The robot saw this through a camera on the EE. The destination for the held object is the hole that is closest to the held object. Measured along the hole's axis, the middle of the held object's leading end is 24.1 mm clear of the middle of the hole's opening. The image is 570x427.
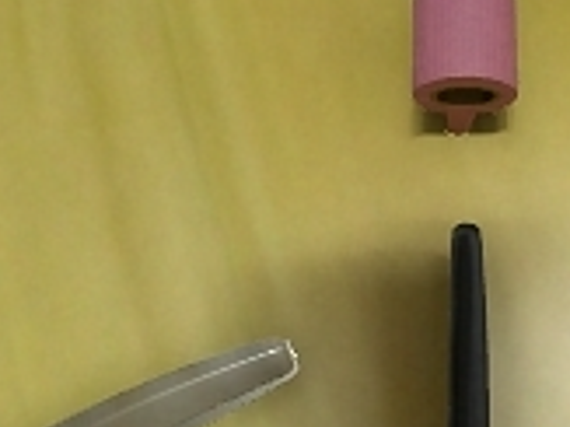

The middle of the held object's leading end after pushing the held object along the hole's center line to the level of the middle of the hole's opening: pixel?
x=465, y=78
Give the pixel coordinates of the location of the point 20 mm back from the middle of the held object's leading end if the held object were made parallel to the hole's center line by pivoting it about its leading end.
x=467, y=352
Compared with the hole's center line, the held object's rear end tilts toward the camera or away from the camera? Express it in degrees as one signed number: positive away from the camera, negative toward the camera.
-1
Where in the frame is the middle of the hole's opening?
x=465, y=96
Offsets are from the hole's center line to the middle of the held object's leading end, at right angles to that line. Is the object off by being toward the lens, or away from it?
Toward the lens, 8 mm.
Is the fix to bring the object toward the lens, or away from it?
Away from the lens, 8 mm.
